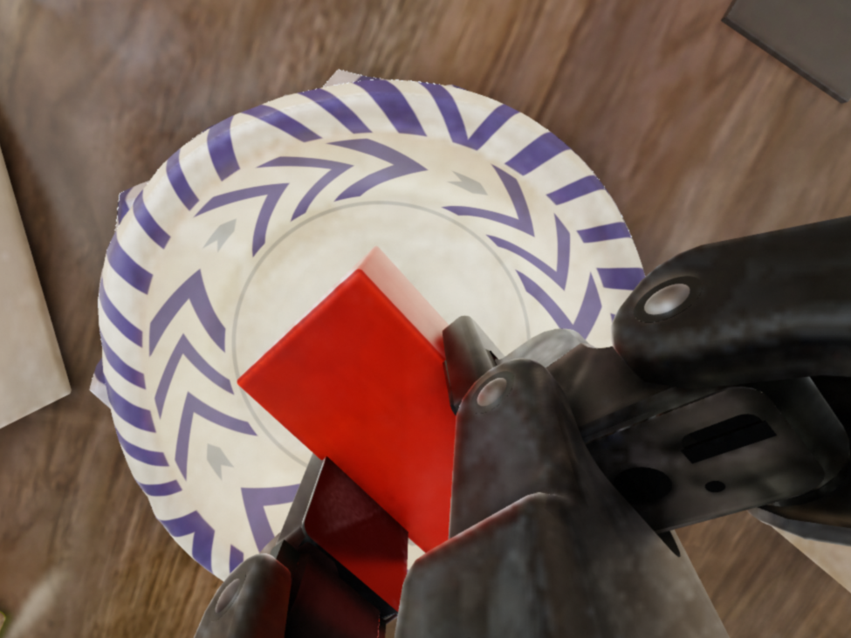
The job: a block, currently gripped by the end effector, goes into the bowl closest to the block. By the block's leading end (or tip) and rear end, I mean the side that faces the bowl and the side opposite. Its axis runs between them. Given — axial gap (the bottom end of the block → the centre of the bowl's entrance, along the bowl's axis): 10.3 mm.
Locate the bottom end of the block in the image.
(418, 379)
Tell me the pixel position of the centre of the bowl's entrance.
(385, 388)
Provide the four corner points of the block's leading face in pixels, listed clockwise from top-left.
(283, 330), (376, 244), (542, 424), (453, 492)
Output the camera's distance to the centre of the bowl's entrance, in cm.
12.0 cm
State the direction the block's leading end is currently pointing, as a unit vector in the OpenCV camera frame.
[-0.03, -0.29, 0.96]
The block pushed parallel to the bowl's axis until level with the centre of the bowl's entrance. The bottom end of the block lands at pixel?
(417, 366)
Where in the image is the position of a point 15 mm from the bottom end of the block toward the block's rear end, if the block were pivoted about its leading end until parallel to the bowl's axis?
(420, 404)
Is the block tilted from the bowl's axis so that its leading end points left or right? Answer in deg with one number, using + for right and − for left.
+1
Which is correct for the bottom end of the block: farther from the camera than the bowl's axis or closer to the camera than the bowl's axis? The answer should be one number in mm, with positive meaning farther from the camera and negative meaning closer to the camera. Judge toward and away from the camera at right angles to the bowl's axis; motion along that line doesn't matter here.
-6.5
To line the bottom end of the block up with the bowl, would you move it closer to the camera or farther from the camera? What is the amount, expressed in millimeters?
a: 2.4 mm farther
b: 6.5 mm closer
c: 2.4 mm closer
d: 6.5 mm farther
d
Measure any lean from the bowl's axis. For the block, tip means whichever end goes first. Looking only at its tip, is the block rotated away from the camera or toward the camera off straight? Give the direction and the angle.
Toward the camera, 4°
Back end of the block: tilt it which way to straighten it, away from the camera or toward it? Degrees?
Toward the camera, 4°
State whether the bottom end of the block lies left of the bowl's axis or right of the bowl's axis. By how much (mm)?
8.2 mm right
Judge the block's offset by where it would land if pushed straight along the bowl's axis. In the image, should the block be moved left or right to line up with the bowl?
Left
